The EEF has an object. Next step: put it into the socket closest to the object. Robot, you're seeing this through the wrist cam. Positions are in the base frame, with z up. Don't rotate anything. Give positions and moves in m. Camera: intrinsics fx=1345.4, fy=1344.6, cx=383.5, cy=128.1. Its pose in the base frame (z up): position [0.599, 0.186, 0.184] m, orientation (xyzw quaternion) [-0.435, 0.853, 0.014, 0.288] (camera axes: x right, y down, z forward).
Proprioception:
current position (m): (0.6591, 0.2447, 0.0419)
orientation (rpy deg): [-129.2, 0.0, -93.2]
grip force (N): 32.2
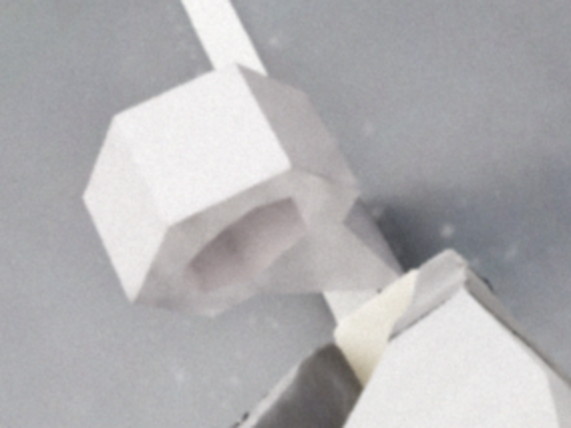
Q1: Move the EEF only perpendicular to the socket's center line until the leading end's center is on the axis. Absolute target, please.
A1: (0.6591, 0.2566, 0.0441)
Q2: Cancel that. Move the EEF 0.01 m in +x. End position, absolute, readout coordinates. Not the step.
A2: (0.6691, 0.2447, 0.0419)
